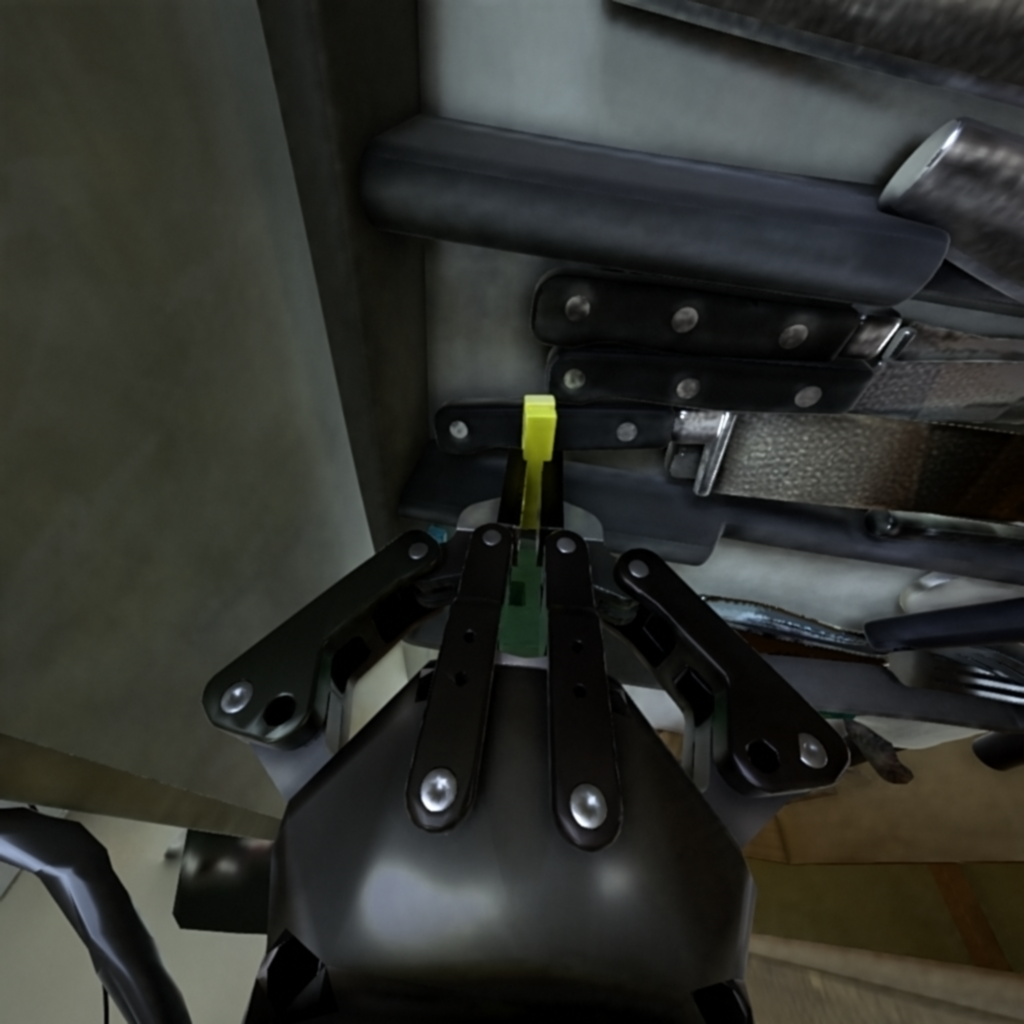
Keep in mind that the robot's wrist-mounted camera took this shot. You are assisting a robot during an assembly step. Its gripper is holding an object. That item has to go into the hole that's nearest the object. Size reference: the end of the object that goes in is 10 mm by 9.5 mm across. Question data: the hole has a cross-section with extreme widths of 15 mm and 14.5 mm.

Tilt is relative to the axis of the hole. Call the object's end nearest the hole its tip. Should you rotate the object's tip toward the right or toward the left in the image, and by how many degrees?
Toward the left, 5.9°
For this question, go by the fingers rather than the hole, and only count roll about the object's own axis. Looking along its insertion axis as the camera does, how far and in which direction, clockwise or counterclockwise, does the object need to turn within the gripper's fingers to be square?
It needs to turn 7.5° clockwise in the fingers.
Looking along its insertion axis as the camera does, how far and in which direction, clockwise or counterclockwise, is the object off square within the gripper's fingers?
It's 7.5° counterclockwise off square in the fingers.
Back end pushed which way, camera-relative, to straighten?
Away from the camera.
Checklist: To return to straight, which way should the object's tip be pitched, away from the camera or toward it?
The tip should be pitched 3.7° toward the camera.
